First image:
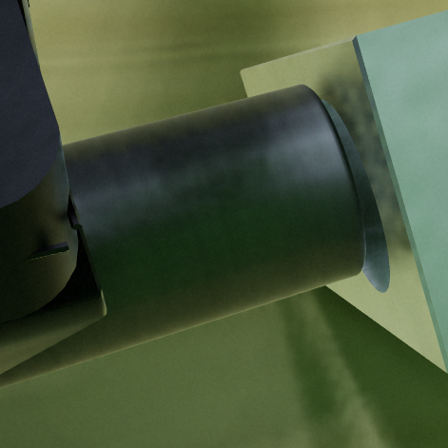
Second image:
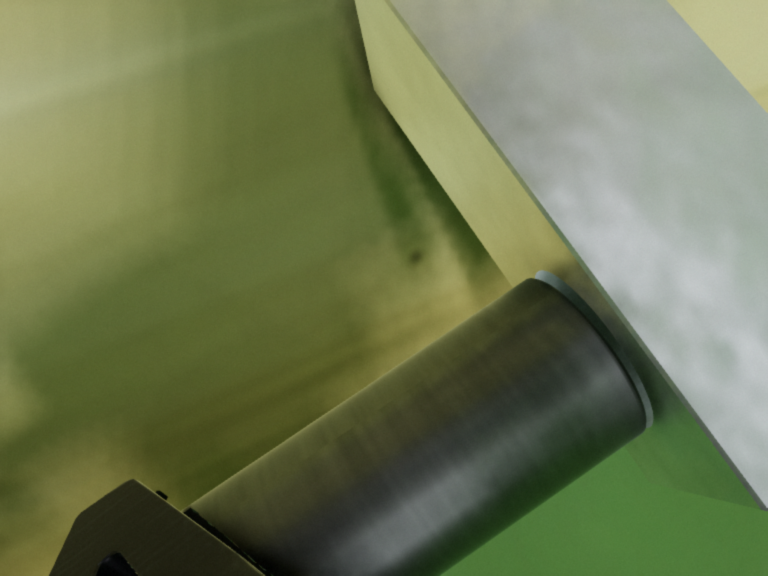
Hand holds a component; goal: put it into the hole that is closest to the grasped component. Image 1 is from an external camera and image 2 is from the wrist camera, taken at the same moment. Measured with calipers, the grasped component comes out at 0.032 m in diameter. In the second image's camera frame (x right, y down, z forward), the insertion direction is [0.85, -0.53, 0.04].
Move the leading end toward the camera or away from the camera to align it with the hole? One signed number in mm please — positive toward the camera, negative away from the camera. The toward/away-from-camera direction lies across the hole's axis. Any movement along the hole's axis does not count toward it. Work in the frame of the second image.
-3.8

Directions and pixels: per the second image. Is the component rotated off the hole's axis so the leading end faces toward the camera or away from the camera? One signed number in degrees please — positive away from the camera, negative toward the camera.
2

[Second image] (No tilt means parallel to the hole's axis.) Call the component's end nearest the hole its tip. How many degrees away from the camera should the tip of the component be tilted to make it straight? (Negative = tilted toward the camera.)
-2°

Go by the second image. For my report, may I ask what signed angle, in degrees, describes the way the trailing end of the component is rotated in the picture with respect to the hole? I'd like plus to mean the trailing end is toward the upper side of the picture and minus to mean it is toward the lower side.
-2°

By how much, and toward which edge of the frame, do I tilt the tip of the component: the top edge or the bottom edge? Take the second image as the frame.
2° toward the bottom edge
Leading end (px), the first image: [330, 180]
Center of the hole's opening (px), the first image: [351, 197]
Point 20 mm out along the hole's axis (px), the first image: [233, 235]
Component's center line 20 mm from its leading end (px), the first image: [210, 214]
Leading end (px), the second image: [582, 353]
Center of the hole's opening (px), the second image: [589, 348]
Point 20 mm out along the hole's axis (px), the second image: [495, 408]
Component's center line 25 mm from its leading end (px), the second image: [463, 435]
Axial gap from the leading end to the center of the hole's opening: 2.5 mm
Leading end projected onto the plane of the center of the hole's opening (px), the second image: [594, 345]
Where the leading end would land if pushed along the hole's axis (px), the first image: [344, 175]

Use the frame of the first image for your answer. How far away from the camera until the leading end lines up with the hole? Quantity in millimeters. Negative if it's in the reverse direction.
0.6

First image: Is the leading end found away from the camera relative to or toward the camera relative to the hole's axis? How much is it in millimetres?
0.6 mm toward
